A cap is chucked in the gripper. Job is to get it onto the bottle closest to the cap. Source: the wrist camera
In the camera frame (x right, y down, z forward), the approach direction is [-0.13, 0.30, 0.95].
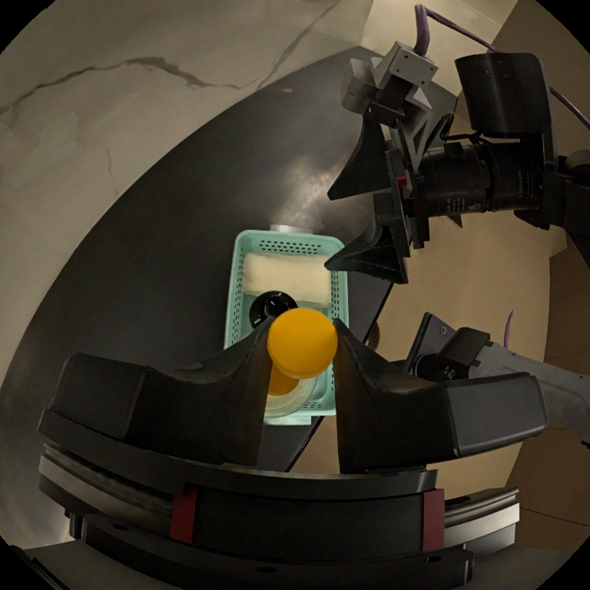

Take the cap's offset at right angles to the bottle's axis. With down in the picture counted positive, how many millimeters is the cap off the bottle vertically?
-12 mm
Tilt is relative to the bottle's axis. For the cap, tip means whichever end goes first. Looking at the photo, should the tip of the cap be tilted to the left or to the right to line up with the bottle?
To the left.
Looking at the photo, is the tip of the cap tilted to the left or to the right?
To the right.
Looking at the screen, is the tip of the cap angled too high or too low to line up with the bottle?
Too low
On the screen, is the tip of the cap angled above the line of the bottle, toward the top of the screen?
No
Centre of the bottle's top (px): (277,370)
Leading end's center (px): (302,347)
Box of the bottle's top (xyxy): [254, 348, 300, 393]
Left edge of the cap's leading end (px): (270,348)
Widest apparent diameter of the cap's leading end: 64 px
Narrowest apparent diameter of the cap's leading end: 61 px
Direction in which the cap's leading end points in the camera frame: [0.04, 0.43, 0.90]
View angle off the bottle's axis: 4.0 degrees
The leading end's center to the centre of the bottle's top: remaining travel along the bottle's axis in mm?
Can't tell exactly from nearly end-on: about 12 to 28 mm. A side view would help.
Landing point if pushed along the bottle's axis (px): (296,351)
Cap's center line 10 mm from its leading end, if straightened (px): (306,345)
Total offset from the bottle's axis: 16 mm
